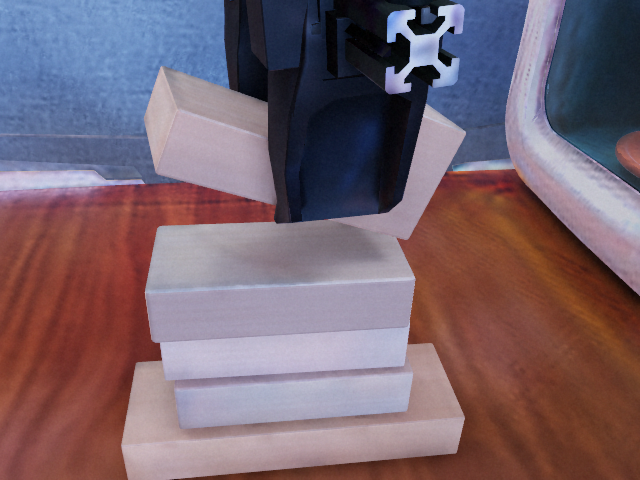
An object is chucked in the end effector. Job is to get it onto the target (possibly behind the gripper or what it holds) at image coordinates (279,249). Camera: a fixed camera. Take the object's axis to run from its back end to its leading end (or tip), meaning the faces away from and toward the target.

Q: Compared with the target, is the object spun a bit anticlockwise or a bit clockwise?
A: anticlockwise
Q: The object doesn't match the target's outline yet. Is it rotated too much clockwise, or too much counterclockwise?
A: It's rotated too much counterclockwise.
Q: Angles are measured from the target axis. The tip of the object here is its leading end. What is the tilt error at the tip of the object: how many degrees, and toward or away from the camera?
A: 6° toward the camera
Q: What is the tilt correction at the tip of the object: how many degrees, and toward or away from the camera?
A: 6° away from the camera
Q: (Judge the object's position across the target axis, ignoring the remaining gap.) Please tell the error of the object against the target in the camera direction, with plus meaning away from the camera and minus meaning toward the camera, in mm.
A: +1 mm
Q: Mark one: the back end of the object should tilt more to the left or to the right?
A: left
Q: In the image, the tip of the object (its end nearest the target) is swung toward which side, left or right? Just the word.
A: left
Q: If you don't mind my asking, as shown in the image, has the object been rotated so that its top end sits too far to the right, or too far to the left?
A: Its top end sits 22° too far to the right.
